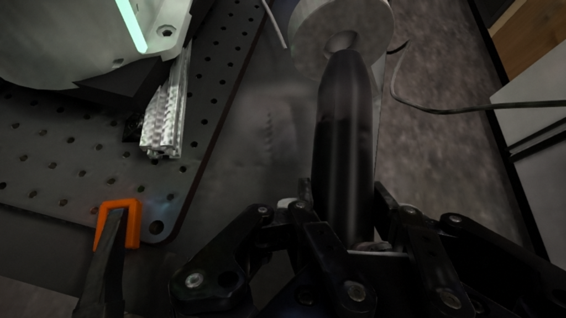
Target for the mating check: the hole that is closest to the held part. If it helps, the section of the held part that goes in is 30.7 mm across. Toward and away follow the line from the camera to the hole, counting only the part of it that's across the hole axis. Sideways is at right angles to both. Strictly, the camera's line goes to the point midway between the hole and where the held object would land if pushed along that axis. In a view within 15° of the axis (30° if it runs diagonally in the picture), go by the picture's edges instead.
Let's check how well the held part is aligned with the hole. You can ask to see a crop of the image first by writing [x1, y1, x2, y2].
[250, 0, 520, 270]
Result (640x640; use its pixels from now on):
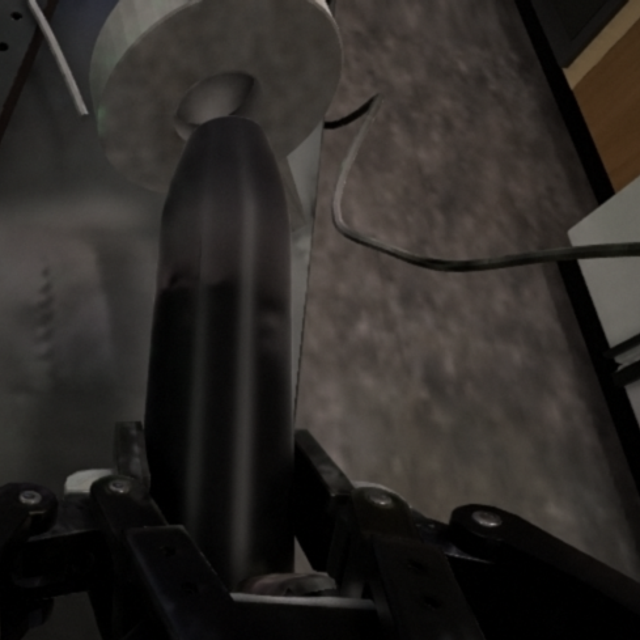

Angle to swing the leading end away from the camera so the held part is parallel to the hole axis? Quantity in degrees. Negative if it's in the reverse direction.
+1

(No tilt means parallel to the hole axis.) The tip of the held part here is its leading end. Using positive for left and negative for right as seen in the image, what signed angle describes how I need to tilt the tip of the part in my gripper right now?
15°

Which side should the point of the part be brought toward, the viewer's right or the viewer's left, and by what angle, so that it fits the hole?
The viewer's left, 15°

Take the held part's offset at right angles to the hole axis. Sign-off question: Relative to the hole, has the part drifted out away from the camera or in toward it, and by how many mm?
In toward the camera, 10 mm
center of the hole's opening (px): (217, 109)
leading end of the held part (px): (226, 141)
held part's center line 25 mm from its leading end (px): (223, 207)
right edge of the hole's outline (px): (262, 90)
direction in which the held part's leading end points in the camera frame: [0.11, -0.94, 0.31]
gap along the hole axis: 24 mm
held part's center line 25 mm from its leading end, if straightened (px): (244, 201)
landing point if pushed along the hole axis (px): (210, 88)
